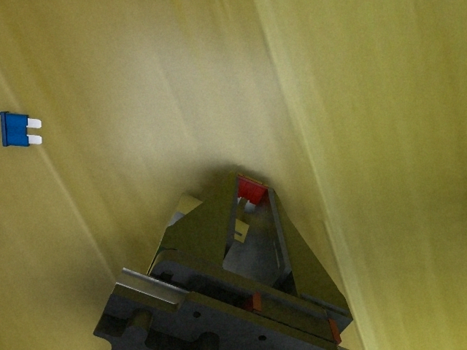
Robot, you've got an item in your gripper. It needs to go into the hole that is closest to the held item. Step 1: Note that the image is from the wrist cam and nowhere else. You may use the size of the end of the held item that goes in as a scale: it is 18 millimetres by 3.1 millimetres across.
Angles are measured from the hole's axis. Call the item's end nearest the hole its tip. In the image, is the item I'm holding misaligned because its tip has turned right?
Yes
